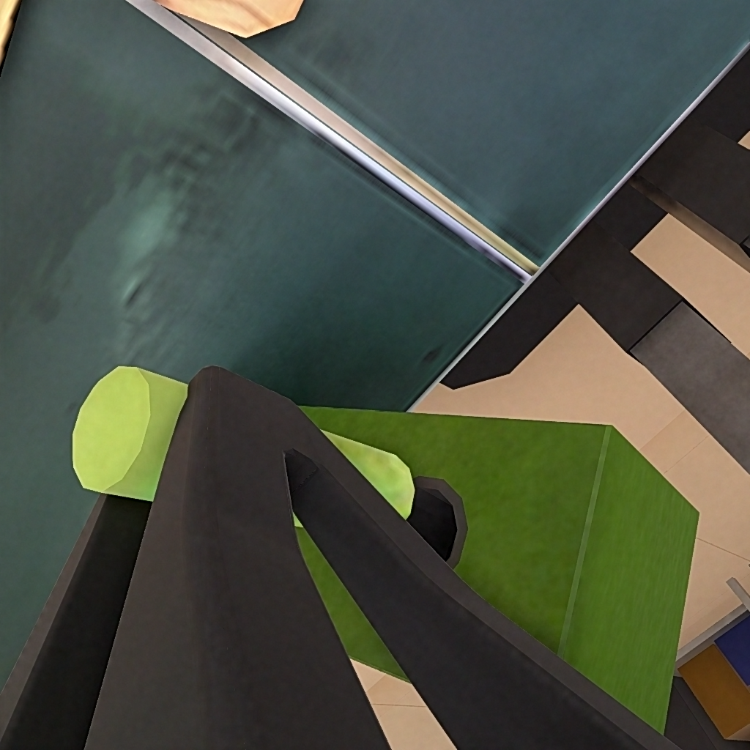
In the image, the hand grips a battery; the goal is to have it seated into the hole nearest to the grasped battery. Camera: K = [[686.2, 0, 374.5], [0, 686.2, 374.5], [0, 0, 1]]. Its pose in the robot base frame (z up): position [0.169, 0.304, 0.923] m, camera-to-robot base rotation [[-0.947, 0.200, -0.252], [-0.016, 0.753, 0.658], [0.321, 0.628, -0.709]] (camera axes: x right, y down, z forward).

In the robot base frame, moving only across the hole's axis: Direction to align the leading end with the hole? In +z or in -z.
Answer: +z
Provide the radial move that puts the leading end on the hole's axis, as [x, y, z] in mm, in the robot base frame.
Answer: [1.9, 1.7, 1.9]
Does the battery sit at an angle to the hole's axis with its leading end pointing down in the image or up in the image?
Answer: Up
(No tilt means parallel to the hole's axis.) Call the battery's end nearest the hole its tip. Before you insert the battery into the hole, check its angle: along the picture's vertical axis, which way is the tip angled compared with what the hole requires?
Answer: Up
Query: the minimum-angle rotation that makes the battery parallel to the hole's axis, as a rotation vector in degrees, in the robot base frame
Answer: [7, 6, -4]
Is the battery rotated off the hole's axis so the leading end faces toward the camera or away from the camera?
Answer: Away
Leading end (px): (381, 496)
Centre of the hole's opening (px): (414, 534)
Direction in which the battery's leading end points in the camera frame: [0.60, 0.28, 0.75]
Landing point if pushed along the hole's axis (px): (421, 517)
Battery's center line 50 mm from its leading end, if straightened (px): (111, 355)
